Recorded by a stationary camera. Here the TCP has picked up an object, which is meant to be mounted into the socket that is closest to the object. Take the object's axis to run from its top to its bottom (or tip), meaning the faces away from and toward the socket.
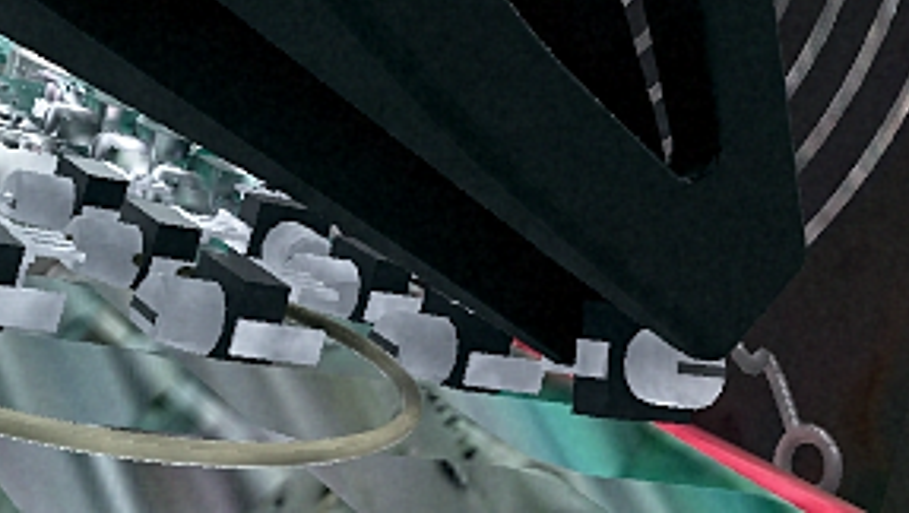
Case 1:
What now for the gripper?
Tilt the object's top 11° right and 10° to the near side, pivoting on its bottom. Move the object 2 mm left and 3 mm to the near side. Then push it straight in.
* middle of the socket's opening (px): (595, 441)
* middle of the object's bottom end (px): (630, 419)
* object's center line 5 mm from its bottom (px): (635, 360)
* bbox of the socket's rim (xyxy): [430, 390, 765, 493]
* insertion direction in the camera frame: [-0.26, 0.96, -0.02]
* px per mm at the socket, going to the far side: 2.7
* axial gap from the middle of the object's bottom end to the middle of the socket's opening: 2 mm
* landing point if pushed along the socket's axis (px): (624, 443)
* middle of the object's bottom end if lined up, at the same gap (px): (602, 417)
